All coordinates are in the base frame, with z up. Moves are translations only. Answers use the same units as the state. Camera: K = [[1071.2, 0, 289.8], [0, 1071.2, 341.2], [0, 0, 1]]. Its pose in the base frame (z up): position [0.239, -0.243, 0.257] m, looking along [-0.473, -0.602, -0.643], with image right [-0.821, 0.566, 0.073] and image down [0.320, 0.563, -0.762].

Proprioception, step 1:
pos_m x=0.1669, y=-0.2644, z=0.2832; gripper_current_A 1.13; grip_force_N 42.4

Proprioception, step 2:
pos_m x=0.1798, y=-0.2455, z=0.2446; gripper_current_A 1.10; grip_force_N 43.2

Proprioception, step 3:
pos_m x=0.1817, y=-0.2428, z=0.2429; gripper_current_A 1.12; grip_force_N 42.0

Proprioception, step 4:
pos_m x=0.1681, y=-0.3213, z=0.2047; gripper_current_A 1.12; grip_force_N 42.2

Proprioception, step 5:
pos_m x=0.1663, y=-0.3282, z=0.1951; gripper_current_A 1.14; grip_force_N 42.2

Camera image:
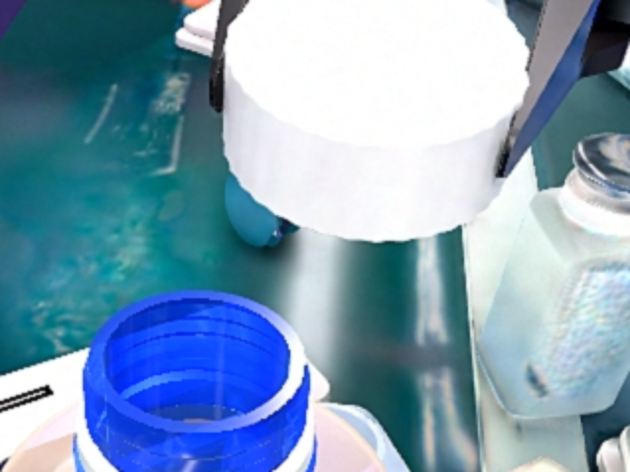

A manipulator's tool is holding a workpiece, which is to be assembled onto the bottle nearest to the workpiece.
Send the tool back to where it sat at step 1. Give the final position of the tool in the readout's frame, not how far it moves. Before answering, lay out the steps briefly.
Now at x=0.1663, y=-0.3282, z=0.1951
Move by x=0.0006, y=0.0638, z=0.0881
x: 0.1663 + 0.0006 = 0.1669
y: -0.3282 + 0.0638 = -0.2644
z: 0.1951 + 0.0881 = 0.2832
=> x=0.1669, y=-0.2644, z=0.2832
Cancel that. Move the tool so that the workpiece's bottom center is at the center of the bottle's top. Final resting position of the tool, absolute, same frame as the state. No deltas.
x=0.1885, y=-0.3321, z=0.1658
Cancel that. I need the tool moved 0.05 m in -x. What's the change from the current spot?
x=-0.0500, y=0.0000, z=0.0000
